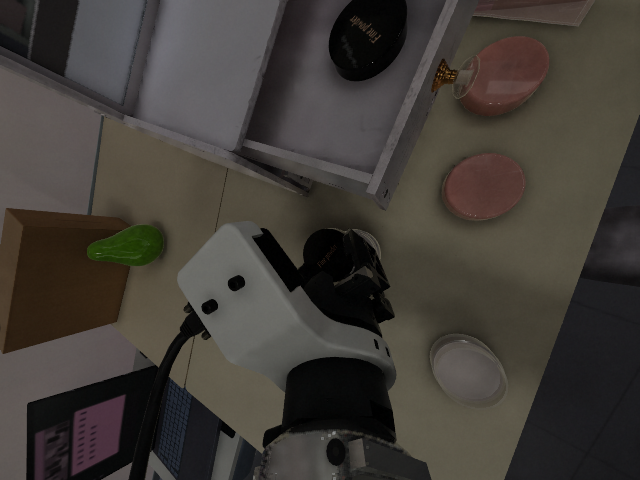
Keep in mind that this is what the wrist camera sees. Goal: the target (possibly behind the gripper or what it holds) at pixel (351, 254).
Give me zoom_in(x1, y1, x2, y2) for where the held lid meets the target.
zoom_in(250, 170, 400, 320)
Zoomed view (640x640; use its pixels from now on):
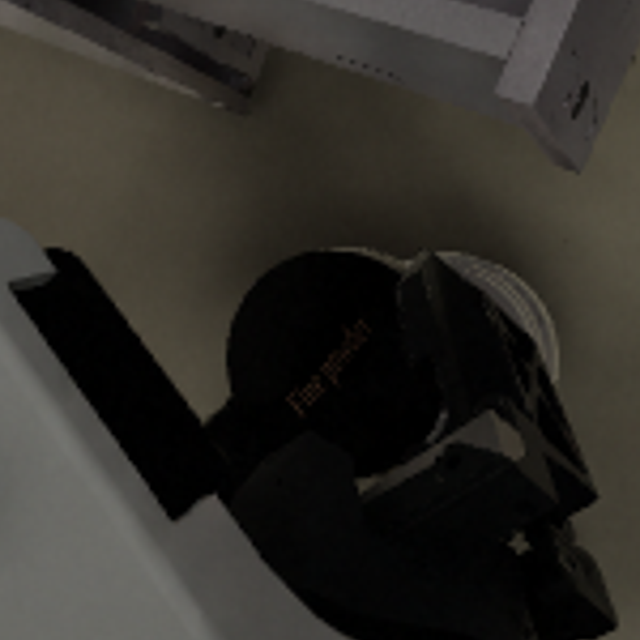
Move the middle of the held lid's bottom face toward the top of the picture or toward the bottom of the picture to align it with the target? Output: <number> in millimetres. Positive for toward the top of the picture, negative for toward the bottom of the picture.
-5.0
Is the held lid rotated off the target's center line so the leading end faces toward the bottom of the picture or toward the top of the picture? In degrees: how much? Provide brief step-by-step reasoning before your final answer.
Leading end at (346, 358)
10 mm back along its center line: (333, 365)
If it were straight, that would be at (332, 360)
The difference has a component of 5.1 px toward the bottom of the picture
At about 4.49 px/mm, that's 5.1 / 4.49 = 1.1 mm
Its tail end leans asin(1.1 / 10) = 6° that way, so its leading end points toward the top of the picture
=> Up, 6°
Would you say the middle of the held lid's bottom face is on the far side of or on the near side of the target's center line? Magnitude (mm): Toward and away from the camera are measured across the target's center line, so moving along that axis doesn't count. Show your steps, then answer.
Leading end at (346, 358), target at (433, 361)
Gap along the axis ≈ 6.2 mm
Pushed straight on, it lands at (355, 356)
Its miss has a component of 75.9 px to the far side
Scale that way ≈ 4.07 px/mm
Offset = 75.9 / 4.07 = 18.6 mm
=> Far side, 18.6 mm
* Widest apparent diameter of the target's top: 208 px
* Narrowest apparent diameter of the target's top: 199 px
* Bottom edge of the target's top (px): (457, 465)
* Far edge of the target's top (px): (338, 381)
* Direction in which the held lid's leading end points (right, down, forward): [0.36, -0.10, 0.93]
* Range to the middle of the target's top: 19.9 cm
